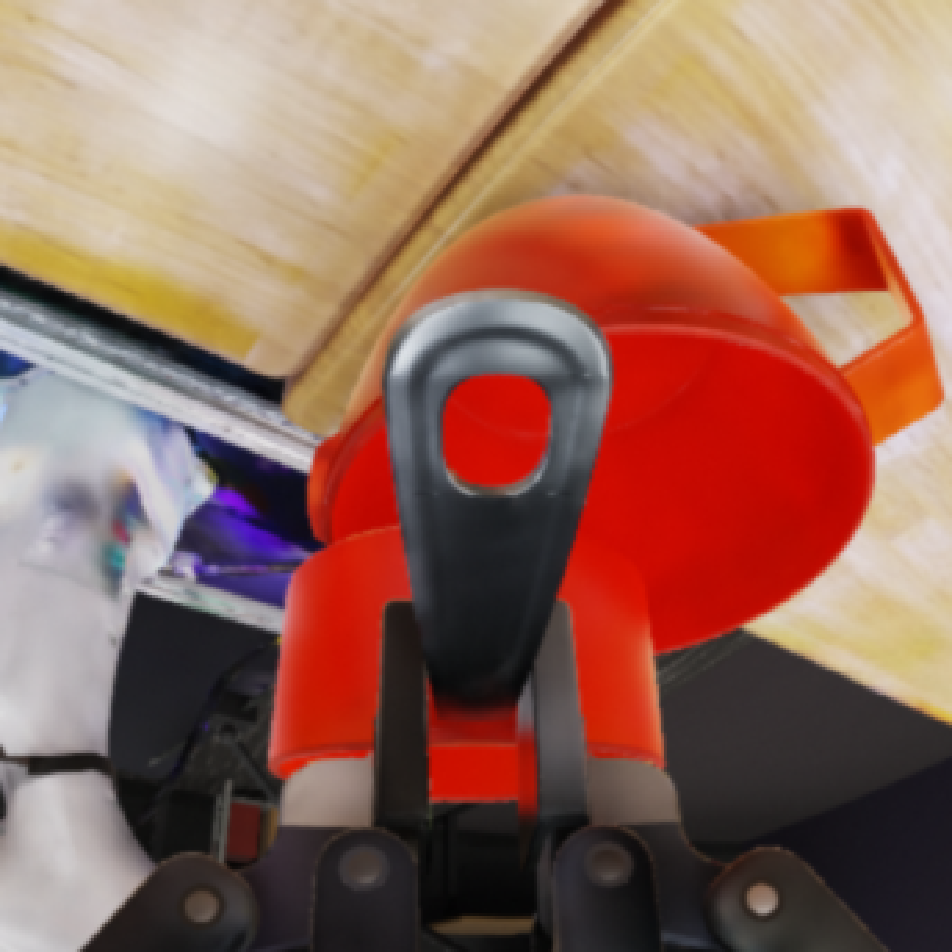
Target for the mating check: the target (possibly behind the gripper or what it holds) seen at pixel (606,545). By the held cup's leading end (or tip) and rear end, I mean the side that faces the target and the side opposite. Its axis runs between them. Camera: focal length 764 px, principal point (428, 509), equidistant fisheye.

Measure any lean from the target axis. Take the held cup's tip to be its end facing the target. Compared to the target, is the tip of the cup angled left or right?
Right.
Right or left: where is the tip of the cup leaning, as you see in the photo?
right
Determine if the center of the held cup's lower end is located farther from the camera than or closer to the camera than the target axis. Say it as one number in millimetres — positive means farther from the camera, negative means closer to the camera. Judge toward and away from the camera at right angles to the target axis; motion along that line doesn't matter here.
4.1
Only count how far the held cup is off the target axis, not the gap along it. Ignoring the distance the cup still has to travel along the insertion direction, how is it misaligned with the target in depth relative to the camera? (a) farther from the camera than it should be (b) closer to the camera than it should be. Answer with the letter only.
a
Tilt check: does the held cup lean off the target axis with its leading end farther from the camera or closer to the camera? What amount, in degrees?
closer, 9 degrees
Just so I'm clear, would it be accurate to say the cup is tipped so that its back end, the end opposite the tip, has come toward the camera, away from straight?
No
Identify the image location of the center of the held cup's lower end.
(465, 597)
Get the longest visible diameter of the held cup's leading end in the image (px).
352 px
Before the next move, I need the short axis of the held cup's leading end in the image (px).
134 px
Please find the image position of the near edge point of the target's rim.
(613, 334)
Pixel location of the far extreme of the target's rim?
(599, 661)
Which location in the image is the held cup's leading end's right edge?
(641, 587)
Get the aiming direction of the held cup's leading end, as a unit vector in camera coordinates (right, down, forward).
[0.01, -0.88, 0.47]
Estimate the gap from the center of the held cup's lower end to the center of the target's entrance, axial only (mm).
9.1 mm
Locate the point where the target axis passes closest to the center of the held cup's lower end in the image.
(611, 576)
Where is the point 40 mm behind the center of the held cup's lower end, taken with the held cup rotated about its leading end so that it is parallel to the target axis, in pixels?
(468, 754)
